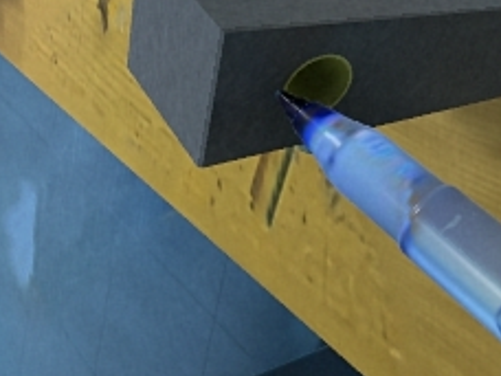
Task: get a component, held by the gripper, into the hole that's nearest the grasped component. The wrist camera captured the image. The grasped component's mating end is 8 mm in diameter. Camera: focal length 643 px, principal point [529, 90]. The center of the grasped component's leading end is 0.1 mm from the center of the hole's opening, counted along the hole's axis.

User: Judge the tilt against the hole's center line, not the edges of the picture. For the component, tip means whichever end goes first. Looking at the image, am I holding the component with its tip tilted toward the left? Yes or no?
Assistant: Yes
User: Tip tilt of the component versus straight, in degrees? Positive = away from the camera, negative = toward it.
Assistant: -8°
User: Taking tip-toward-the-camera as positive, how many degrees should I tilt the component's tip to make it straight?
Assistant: -8 degrees
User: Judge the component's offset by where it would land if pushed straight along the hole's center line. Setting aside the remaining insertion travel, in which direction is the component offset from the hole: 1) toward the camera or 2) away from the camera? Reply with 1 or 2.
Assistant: 1
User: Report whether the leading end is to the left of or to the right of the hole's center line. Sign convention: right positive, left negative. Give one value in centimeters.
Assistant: -0.46
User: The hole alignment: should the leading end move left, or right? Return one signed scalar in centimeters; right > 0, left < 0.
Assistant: 0.46
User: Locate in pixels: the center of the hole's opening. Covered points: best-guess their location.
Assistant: [318, 86]
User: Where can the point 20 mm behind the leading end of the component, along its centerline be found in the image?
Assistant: [380, 178]
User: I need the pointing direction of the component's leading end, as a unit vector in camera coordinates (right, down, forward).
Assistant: [-0.78, -0.55, 0.31]
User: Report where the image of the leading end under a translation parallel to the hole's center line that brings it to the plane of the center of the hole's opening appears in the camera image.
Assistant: [276, 90]
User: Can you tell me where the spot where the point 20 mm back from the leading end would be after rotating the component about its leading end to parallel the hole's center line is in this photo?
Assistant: [359, 185]
